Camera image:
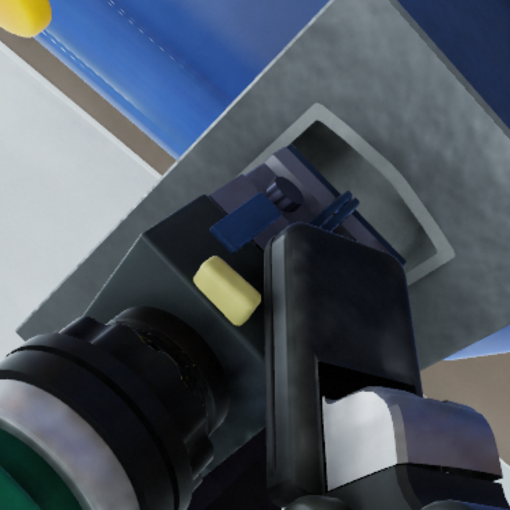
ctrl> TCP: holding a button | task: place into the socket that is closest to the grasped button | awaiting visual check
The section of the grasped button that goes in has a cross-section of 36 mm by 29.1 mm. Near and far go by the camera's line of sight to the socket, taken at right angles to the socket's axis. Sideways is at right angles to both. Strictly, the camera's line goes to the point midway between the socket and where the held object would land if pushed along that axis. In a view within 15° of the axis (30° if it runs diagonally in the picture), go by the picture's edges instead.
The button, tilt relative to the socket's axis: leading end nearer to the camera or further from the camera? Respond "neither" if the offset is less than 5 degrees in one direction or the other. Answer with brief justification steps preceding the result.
If it were straight, the button would be seen about 42° from end-on
It's seen about 41° from end-on
Its tail end leans 42 - 41 = 1° nearer to the camera, so its leading end points further from the camera
Answer: neither

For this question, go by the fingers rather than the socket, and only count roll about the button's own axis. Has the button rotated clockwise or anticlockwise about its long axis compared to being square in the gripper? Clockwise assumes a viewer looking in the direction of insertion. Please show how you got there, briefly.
Across its leading end, its midline runs from (248, 195) to (356, 306)
Square in the fingers, that would run from (251, 191) to (352, 309)
So it's rolled about 5° anticlockwise
Answer: Anticlockwise

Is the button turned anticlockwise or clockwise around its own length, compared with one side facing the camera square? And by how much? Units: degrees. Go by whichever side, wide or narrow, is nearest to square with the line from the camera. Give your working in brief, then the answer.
Across its leading end, its midline runs from (248, 195) to (356, 306)
Square to the camera, that would run from (250, 192) to (354, 308)
So it's rolled about 3° anticlockwise
Answer: Anticlockwise, 3 degrees

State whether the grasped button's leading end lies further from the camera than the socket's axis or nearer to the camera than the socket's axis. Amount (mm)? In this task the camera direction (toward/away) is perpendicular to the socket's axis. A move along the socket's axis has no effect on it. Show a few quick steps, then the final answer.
Leading end at (302, 250), socket at (319, 231)
Gap along the axis ≈ 13.1 mm
Pushed straight in, it lands at (330, 215)
Its miss has a component of 19.8 px nearer to the camera
Scale that way ≈ 3.98 px/mm
Offset = 19.8 / 3.98 = 5.0 mm
Answer: Nearer, 5.0 mm

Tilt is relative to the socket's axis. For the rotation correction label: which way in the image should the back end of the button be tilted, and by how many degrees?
Right, 6°

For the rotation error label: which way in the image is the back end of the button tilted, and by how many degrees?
Left, 6°

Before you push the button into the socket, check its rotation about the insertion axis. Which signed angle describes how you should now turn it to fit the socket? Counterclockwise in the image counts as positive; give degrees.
-7°

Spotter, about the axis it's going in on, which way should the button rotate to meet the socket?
Clockwise
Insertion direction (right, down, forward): [0.39, -0.48, 0.78]
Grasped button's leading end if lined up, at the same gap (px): (290, 267)
